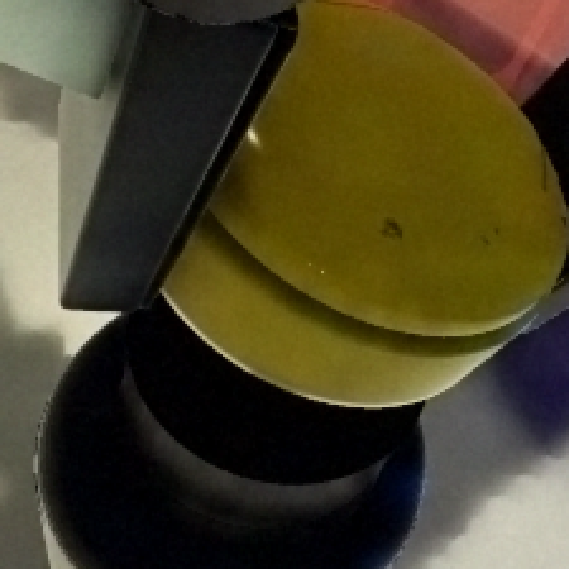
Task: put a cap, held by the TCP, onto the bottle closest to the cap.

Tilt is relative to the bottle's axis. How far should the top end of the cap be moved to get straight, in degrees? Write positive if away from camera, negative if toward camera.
-3°

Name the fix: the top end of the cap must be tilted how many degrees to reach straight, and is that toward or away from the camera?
3 degrees toward the camera

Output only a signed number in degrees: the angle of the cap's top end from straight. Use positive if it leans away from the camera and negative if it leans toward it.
3

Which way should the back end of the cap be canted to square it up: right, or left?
It should be canted left.

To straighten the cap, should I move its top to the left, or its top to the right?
Top to the left

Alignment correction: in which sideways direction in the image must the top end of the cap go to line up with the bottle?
Left

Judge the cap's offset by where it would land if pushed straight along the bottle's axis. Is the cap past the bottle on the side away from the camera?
Yes
